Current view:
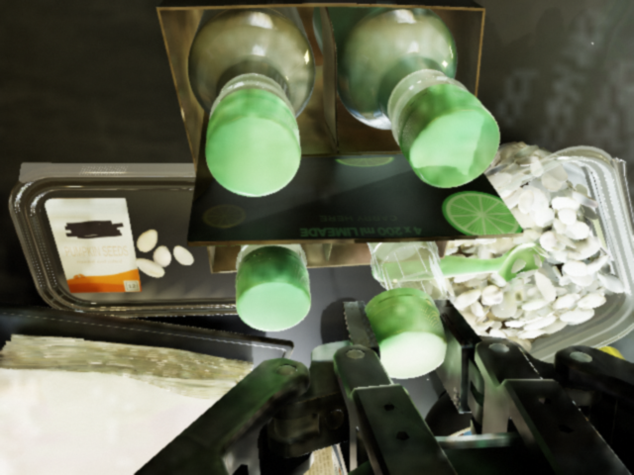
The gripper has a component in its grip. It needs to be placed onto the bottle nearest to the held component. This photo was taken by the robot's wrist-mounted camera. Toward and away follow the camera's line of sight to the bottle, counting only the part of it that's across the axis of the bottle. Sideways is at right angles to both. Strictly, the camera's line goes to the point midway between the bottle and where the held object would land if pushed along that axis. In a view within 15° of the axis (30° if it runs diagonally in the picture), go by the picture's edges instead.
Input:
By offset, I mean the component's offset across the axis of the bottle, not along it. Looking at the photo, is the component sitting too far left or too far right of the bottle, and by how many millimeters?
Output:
Too far left, 9 mm
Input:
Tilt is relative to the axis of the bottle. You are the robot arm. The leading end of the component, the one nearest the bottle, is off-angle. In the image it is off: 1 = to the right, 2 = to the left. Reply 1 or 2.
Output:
1
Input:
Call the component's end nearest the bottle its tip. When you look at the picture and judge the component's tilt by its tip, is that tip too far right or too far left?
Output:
The tip is too far right.
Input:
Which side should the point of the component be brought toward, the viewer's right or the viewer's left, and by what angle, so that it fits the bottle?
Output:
The viewer's left, 4°
